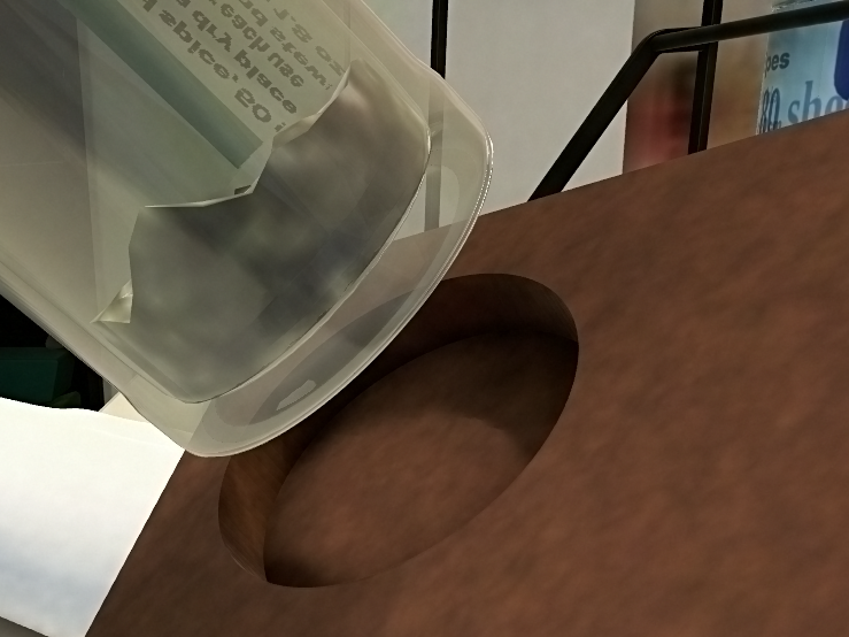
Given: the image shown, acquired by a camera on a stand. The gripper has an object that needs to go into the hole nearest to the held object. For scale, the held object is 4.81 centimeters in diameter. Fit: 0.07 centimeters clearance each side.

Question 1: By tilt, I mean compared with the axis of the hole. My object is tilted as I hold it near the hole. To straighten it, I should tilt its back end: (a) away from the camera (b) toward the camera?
b
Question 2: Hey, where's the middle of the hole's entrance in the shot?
(381, 422)
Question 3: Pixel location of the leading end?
(327, 295)
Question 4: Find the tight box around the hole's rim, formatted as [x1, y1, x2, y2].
[218, 273, 578, 587]
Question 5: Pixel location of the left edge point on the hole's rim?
(224, 543)
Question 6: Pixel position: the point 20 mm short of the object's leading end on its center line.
(201, 178)
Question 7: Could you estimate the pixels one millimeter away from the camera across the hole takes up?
4.6
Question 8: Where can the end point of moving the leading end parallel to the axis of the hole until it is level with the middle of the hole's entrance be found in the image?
(408, 399)
